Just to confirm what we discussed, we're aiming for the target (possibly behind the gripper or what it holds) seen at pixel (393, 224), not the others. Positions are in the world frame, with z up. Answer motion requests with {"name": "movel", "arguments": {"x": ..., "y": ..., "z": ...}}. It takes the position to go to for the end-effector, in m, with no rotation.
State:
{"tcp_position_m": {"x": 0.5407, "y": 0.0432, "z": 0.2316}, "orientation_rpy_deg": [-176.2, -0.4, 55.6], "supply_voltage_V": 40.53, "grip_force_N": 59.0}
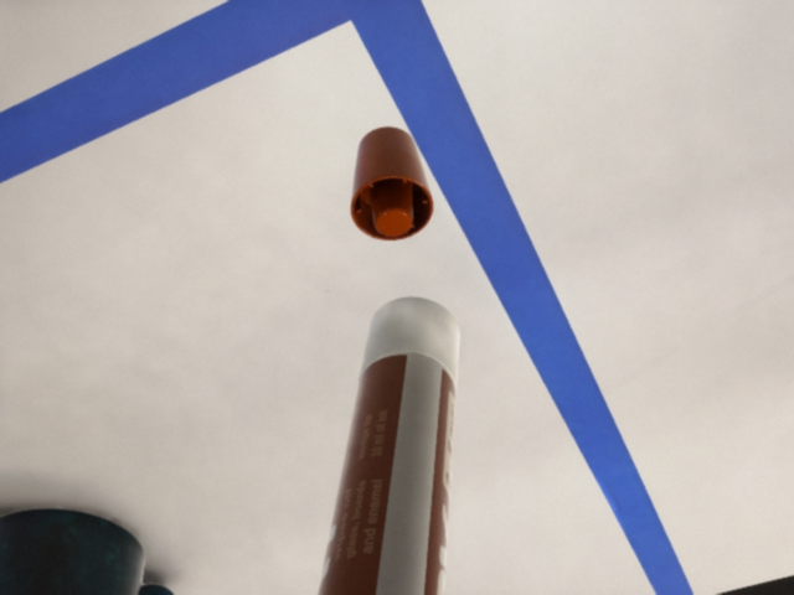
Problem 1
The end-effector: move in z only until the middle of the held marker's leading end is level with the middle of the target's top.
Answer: {"name": "movel", "arguments": {"x": 0.5407, "y": 0.0432, "z": 0.1960}}
